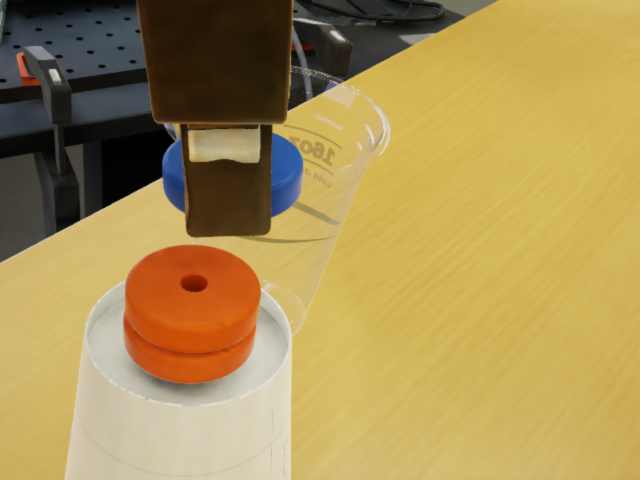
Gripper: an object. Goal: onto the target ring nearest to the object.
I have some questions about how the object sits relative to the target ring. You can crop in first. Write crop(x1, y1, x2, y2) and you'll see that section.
crop(0, 100, 330, 430)
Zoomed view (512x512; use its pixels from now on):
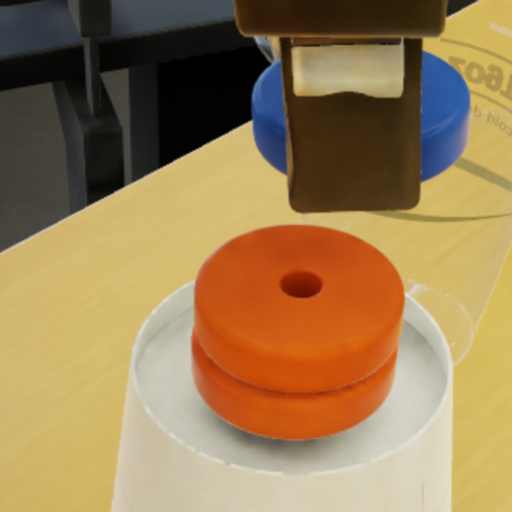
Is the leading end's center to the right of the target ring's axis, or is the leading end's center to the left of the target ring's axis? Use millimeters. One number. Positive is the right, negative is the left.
+9
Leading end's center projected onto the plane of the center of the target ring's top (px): (352, 249)
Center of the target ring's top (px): (301, 283)
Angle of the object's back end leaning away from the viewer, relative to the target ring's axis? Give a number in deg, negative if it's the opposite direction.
+1
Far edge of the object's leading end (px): (365, 83)
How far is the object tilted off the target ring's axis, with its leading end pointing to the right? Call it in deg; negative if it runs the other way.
+5
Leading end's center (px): (362, 137)
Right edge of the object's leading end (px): (468, 138)
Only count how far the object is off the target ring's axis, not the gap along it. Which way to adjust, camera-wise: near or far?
Near.
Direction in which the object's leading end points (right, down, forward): [-0.05, 0.82, 0.58]
